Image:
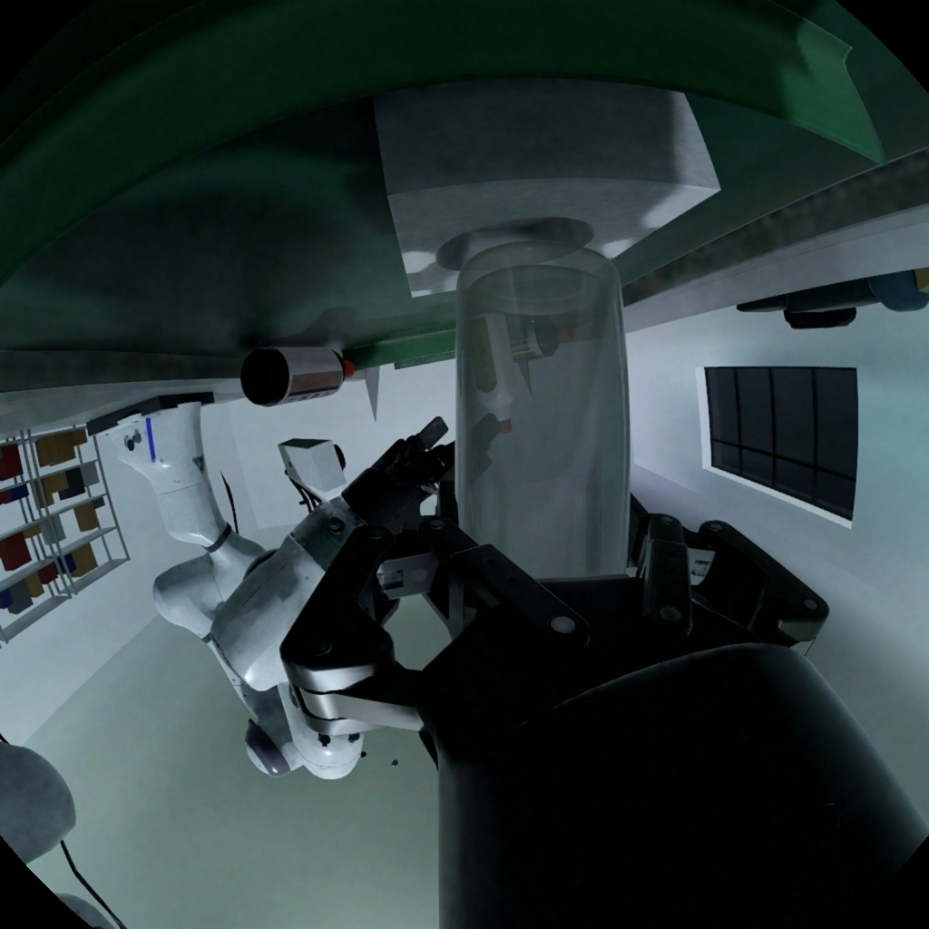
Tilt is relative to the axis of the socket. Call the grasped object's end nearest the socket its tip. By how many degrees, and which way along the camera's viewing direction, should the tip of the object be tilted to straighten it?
13° toward the camera
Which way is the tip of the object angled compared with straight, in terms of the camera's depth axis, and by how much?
Away from the camera, 13°
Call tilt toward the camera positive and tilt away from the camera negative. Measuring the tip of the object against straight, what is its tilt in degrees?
-13°
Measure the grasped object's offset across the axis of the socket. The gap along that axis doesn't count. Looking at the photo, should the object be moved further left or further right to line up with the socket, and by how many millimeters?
Further left, 6 mm
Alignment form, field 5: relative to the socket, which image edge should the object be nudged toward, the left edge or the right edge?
Left edge
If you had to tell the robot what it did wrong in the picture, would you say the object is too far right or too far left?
I'd say it's too far right.
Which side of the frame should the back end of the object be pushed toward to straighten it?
Right
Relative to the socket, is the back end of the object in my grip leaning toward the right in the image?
No
